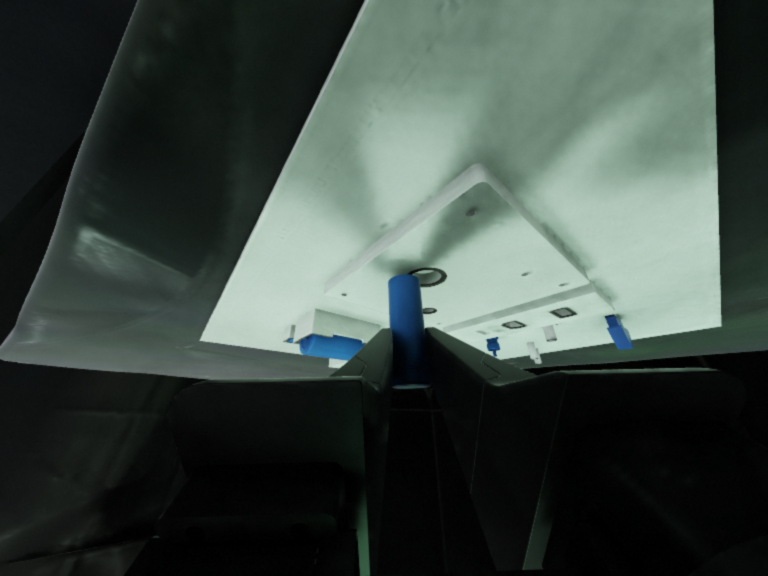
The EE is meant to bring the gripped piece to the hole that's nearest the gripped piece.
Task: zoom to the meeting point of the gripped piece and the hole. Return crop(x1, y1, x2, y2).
crop(300, 230, 490, 420)
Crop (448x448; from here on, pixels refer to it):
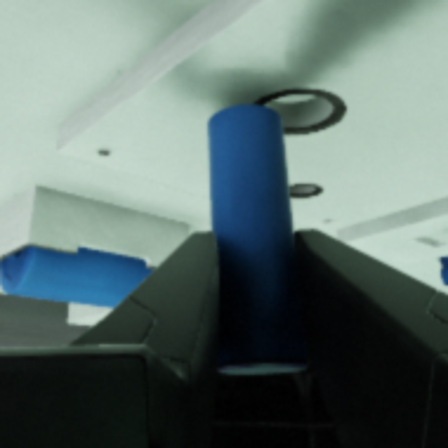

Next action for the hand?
Move the gripped piece 11 mm right and 9 mm farther from the camera. Then slide it straight in.
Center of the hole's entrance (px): (295, 113)
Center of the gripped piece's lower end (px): (244, 121)
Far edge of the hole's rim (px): (295, 130)
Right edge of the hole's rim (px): (334, 111)
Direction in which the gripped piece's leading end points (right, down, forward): [-0.02, -0.89, 0.45]
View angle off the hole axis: 61 deg
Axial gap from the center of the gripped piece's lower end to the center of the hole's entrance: 6 mm
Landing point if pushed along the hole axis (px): (243, 96)
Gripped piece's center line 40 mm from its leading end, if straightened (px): (252, 315)
